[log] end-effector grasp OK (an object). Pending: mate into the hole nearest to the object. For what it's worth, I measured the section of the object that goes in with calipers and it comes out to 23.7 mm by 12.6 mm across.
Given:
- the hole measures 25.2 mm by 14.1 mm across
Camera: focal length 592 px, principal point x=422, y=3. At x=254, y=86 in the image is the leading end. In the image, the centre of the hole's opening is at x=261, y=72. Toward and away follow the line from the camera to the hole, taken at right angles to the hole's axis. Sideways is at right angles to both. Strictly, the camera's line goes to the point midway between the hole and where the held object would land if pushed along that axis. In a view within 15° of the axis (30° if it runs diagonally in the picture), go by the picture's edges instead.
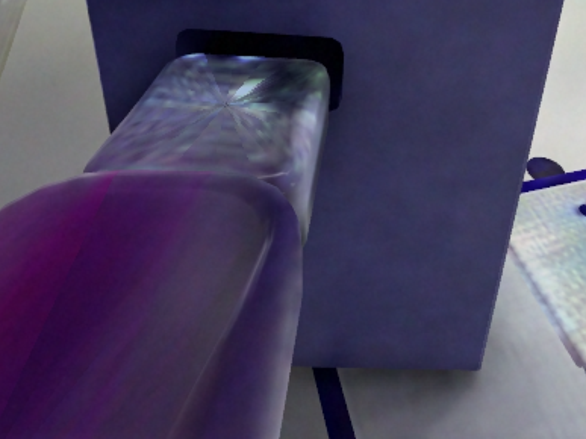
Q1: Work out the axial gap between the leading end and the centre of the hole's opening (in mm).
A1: 1.5 mm
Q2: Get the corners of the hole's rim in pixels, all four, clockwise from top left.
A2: x=173, y=27, x=344, y=38, x=341, y=113, x=181, y=104
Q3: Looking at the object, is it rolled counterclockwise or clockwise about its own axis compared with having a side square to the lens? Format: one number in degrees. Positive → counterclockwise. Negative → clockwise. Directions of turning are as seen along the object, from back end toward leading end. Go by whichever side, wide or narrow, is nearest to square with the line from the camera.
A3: 22
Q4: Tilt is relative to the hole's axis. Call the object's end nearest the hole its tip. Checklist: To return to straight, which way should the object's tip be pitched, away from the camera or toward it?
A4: The tip should be pitched 7° toward the camera.
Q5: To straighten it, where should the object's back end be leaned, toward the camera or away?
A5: It should be leaned away from the camera.
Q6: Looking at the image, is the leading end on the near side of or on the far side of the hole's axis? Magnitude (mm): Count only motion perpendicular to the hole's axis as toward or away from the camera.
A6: far side, 1.8 mm
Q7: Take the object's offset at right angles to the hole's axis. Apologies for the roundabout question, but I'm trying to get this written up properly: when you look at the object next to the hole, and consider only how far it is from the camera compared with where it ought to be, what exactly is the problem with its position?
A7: It's too far from the camera
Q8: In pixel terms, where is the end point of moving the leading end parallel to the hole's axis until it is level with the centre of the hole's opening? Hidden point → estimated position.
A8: x=256, y=80
